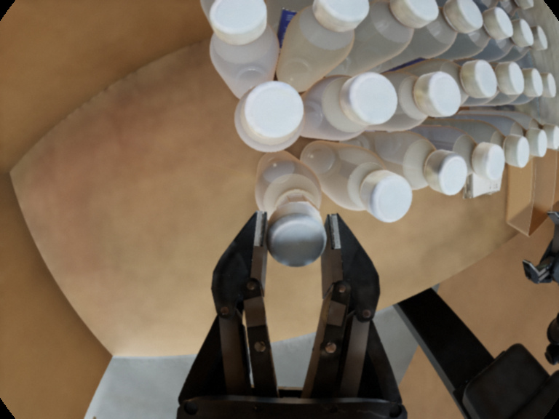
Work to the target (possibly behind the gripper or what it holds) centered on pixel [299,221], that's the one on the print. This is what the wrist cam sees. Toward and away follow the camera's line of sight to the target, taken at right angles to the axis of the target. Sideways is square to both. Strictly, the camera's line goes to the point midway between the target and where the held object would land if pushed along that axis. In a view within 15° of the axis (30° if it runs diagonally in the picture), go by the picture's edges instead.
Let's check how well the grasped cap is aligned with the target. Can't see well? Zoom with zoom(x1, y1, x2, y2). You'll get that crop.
zoom(250, 170, 350, 270)
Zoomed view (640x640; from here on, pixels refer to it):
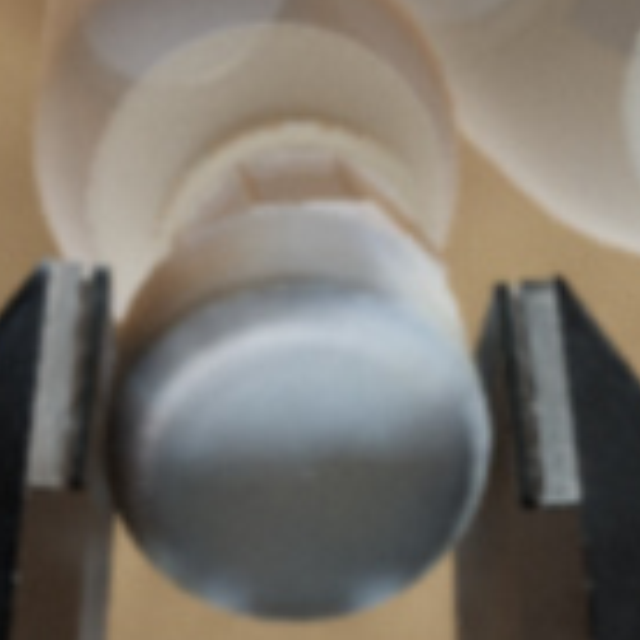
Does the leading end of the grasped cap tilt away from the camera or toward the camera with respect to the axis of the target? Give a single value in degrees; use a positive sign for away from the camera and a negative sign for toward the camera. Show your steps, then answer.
Leading end at (290, 372)
10 mm back along its center line: (295, 425)
If it were straight, that would be at (307, 419)
The difference has a component of 1.1 px away from the camera
At about 10.56 px/mm, that's 1.1 / 10.56 = 0.1 mm
Its back end leans asin(0.1 / 10) = 1° that way, so its leading end points toward the camera
Answer: -1
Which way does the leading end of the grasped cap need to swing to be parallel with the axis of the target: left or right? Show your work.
Leading end at (290, 372)
10 mm back along its center line: (295, 425)
If it were straight, that would be at (307, 419)
The difference has a component of 13.2 px left
At about 11.79 px/mm, that's 13.2 / 11.79 = 1.1 mm
Its back end leans asin(1.1 / 10) = 6° that way, so its leading end points right
Answer: left
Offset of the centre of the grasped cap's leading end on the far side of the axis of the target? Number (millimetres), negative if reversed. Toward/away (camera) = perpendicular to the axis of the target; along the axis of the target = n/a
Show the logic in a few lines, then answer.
Leading end at (290, 372), target at (316, 331)
Gap along the axis ≈ 4.5 mm
Pushed straight on, it lands at (284, 353)
Its miss has a component of 8.9 px away from the camera
Scale that way ≈ 9.81 px/mm
Offset = 8.9 / 9.81 = 0.9 mm
Answer: 0.9
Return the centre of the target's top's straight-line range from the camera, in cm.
13.9 cm
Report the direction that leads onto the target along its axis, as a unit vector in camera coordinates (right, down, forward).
[-0.08, -0.32, 0.94]
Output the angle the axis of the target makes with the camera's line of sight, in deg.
24
